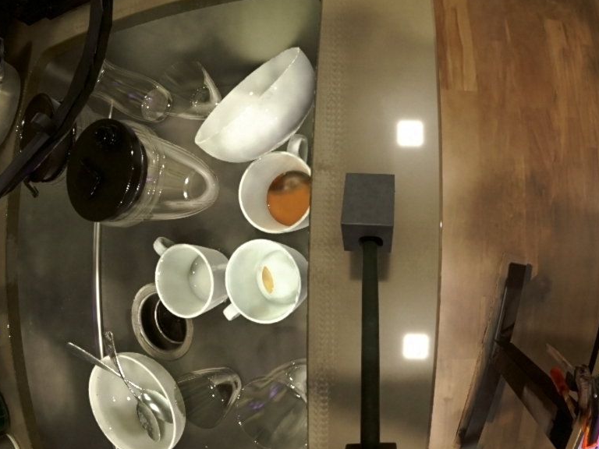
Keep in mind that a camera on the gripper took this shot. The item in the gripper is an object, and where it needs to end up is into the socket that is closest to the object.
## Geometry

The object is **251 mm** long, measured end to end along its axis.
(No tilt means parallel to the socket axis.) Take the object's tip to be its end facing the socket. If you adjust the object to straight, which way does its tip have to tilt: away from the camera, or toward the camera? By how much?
Toward the camera, 12 degrees
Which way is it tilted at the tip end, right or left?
left
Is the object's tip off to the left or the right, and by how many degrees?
The left, 3°
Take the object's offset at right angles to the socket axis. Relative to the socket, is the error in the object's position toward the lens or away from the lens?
Toward the lens
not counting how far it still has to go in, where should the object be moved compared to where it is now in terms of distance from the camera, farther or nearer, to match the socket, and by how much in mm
farther, 3 mm
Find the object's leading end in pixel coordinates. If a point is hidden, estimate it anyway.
[369, 244]
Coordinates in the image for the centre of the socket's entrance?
[370, 242]
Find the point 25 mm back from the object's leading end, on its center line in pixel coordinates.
[370, 285]
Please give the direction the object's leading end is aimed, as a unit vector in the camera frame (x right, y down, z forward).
[0.02, -0.73, 0.68]
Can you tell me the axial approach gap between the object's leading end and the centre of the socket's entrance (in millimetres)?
3 mm
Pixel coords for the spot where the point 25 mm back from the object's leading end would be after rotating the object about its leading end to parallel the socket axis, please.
[366, 290]
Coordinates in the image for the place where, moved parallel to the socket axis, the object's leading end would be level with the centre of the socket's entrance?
[370, 239]
